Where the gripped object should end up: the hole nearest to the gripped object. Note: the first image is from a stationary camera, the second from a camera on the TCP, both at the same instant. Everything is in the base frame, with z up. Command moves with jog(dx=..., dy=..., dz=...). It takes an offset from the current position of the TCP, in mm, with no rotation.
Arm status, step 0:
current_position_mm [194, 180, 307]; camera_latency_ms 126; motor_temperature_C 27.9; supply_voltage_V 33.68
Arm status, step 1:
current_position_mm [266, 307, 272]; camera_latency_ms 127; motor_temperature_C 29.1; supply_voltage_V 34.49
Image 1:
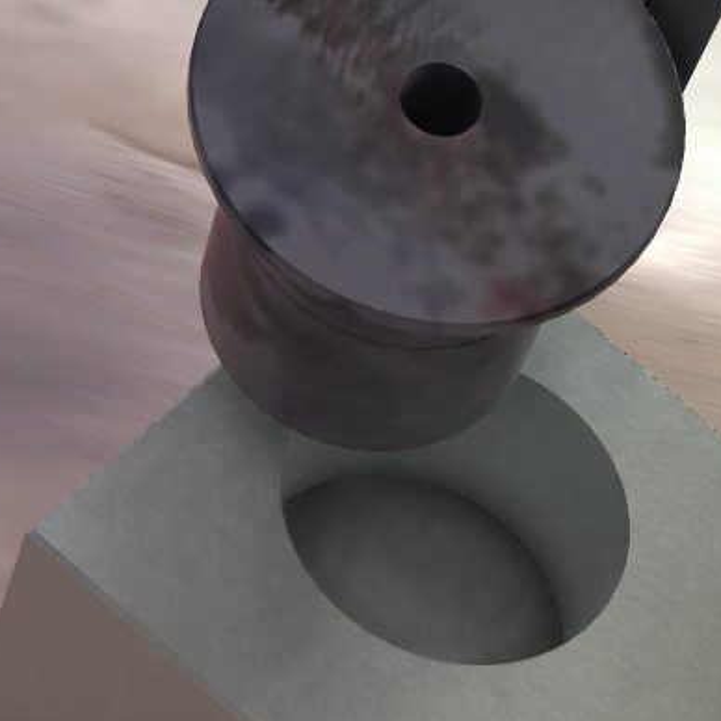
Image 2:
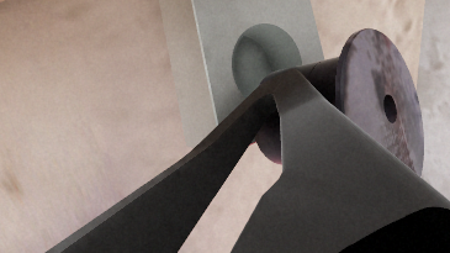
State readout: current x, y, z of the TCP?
[266, 307, 272]
